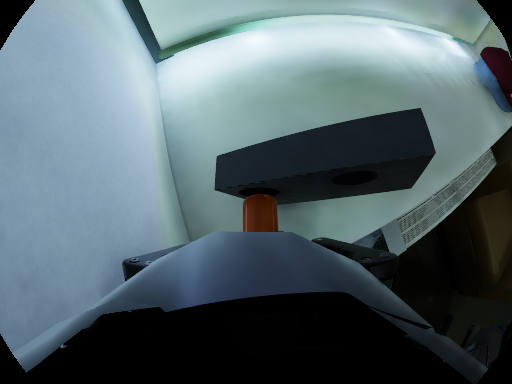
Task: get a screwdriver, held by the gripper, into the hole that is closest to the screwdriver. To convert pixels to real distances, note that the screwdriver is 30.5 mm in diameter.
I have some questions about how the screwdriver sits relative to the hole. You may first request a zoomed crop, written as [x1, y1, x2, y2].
[220, 150, 320, 250]
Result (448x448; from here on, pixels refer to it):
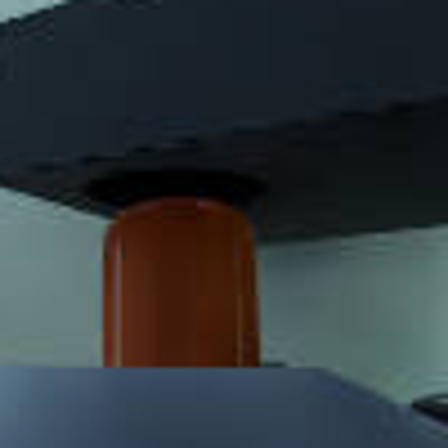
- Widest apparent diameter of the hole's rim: 184 px
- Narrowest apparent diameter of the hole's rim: 42 px
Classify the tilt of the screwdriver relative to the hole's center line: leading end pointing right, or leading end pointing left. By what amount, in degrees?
Left, 1°
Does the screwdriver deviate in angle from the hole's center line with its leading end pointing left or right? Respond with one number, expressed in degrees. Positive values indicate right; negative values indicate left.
-1
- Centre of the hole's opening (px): [176, 191]
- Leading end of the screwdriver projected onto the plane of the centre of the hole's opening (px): [178, 204]
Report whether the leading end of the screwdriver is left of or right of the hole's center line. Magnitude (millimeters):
Right, 0.3 mm
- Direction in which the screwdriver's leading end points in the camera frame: [-0.01, -0.91, 0.42]
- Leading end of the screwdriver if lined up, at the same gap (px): [176, 208]
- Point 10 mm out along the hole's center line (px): [176, 243]
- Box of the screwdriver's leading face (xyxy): [109, 192, 246, 245]
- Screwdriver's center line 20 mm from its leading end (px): [180, 315]
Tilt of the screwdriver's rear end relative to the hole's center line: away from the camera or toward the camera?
Toward
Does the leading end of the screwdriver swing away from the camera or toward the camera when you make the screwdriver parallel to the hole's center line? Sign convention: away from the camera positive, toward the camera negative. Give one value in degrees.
-11
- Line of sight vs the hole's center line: 77°
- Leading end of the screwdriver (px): [178, 220]
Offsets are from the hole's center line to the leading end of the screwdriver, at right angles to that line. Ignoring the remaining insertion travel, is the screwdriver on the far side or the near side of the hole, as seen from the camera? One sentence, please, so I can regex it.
It is on the far side.
